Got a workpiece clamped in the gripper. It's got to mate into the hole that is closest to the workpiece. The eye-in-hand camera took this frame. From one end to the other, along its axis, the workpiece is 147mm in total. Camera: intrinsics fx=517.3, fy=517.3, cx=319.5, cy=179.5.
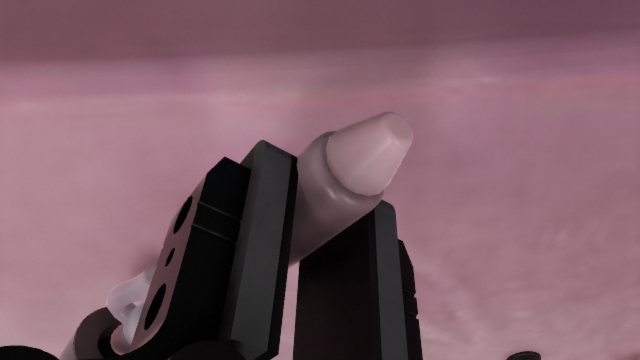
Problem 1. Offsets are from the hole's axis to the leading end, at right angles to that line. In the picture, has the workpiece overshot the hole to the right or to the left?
It has overshot to the right.

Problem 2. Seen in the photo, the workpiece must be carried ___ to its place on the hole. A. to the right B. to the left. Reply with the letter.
B

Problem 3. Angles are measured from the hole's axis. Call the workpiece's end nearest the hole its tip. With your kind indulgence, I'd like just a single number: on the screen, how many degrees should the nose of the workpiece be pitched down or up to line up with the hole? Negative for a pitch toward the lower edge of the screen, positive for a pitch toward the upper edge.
-13°
